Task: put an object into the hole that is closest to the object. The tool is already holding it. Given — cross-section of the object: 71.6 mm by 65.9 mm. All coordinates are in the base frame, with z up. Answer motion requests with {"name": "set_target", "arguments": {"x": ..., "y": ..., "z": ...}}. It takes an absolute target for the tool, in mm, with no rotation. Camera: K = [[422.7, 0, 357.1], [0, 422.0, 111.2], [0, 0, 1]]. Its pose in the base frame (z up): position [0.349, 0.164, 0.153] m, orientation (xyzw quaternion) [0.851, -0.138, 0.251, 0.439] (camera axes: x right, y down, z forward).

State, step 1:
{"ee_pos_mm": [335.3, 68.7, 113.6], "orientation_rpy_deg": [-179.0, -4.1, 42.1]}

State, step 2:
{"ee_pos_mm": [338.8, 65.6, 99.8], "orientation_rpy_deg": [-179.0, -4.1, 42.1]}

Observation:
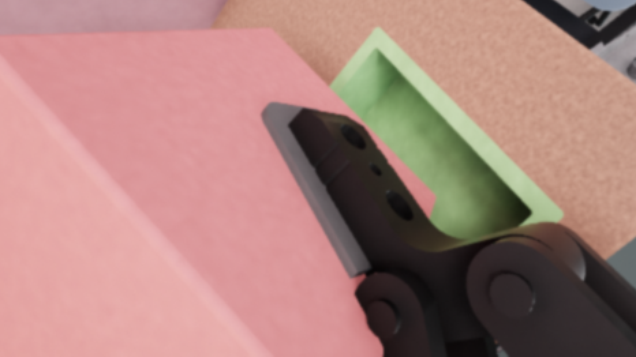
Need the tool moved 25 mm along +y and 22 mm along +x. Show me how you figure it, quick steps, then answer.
Now at [338.8, 65.6, 99.8]
Move by [22.0, 25.0, 0.0]
x: 338.8 + 22.0 = 360.8
y: 65.6 + 25.0 = 90.6
z: 99.8 + 0.0 = 99.8
=> {"name": "set_target", "arguments": {"x": 360.8, "y": 90.6, "z": 99.8}}
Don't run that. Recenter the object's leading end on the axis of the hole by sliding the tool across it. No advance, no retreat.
{"name": "set_target", "arguments": {"x": 348.3, "y": 74.1, "z": 117.2}}
